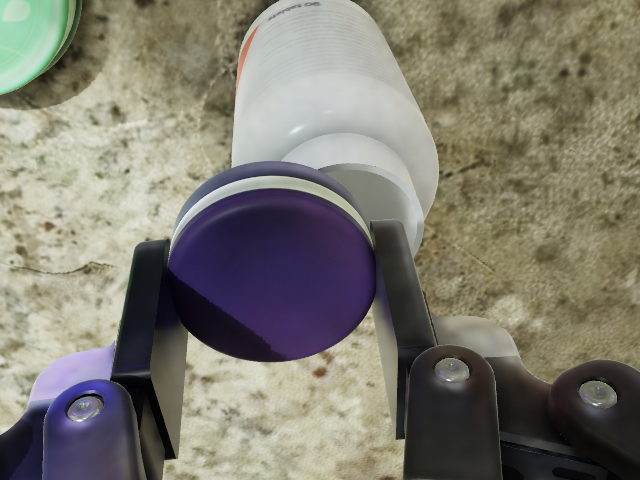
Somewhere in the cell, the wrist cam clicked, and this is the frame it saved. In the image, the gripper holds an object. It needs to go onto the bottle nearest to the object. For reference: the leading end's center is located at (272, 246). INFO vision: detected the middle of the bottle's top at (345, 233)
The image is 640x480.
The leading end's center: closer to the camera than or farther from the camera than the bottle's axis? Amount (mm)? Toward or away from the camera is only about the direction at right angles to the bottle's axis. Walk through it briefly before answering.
Leading end at (272, 246), bottle at (345, 233)
Gap along the axis ≈ 7.0 mm
Pushed straight on, it lands at (271, 227)
Its miss has a component of 14.2 px closer to the camera
Scale that way ≈ 3.91 px/mm
Offset = 14.2 / 3.91 = 3.6 mm
=> 3.6 mm closer

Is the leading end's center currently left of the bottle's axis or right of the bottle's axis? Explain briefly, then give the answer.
Leading end at (272, 246), bottle at (345, 233)
Gap along the axis ≈ 7.0 mm
Pushed straight on, it lands at (271, 227)
Its miss has a component of 73.2 px left
Scale that way ≈ 4.68 px/mm
Offset = 73.2 / 4.68 = 15.6 mm
=> Left

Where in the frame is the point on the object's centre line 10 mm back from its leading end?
(273, 276)

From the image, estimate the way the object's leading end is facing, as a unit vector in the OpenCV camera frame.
[-0.07, -0.58, 0.81]

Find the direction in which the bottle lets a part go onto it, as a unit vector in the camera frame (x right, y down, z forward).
[-0.08, -0.56, 0.83]

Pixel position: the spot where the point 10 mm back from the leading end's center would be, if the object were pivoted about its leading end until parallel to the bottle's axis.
(273, 275)
